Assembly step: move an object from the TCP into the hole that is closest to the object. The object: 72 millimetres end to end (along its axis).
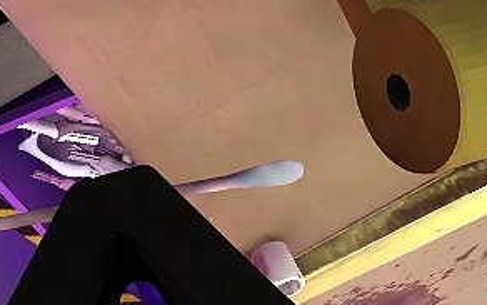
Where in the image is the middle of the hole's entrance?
(397, 92)
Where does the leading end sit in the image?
(304, 167)
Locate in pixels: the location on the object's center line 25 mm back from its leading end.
(159, 193)
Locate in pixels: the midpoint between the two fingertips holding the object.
(115, 186)
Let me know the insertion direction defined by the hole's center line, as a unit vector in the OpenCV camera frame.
[0.96, -0.24, 0.16]
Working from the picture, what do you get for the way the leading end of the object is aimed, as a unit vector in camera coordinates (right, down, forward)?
[0.98, -0.18, -0.01]
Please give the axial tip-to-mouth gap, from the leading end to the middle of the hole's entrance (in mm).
15.1
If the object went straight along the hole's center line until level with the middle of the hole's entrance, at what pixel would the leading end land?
(383, 145)
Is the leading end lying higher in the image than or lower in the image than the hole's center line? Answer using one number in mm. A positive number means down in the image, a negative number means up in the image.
7.9
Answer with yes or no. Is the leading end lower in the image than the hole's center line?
yes
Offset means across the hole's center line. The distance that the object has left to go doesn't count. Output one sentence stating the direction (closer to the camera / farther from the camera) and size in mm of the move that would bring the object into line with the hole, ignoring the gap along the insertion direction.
Move it 8.8 mm closer to the camera.
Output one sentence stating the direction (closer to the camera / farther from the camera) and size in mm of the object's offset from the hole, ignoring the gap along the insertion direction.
The object is 8.8 mm farther from the camera.
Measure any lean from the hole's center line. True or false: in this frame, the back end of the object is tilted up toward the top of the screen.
True
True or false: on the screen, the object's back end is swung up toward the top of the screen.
True
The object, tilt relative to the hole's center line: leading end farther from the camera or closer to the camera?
closer
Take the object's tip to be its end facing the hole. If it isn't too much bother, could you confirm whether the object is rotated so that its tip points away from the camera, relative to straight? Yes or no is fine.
No
